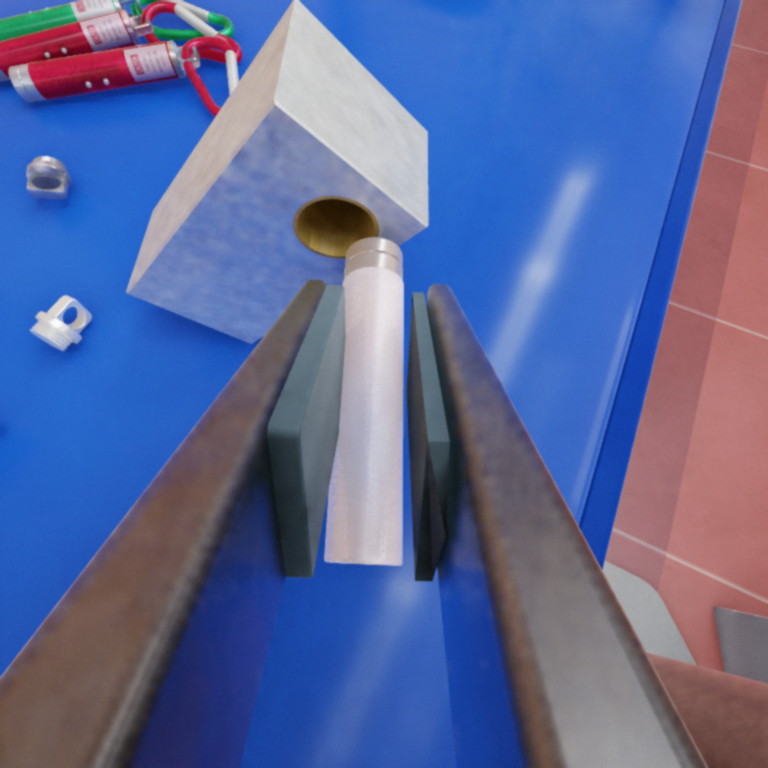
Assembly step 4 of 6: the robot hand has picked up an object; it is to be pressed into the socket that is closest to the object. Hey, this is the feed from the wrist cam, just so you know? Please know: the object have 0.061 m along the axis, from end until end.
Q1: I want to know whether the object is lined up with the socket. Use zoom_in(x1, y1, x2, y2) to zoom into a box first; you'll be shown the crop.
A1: zoom_in(200, 160, 560, 520)
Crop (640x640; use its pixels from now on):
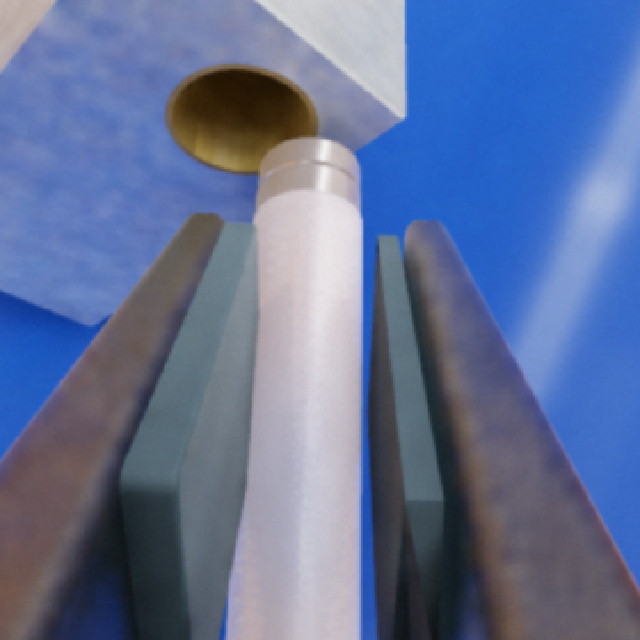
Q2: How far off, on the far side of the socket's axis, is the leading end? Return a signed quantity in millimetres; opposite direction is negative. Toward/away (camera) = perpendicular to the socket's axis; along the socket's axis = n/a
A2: 2.2
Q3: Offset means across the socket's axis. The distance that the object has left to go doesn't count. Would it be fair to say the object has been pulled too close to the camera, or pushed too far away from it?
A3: pushed
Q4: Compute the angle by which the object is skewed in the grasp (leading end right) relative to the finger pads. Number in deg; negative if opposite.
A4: 1
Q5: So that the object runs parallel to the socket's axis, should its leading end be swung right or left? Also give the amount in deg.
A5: 0 degrees
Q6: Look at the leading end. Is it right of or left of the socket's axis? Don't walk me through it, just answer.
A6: Right
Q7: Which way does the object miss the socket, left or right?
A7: right
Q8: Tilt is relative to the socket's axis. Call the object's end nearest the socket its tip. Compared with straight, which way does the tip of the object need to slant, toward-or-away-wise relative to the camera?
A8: Away from the camera
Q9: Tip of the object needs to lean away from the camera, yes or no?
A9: Yes
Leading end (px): [310, 162]
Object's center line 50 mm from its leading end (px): [282, 587]
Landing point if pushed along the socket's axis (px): [311, 145]
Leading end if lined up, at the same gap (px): [240, 142]
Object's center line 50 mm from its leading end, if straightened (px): [287, 585]
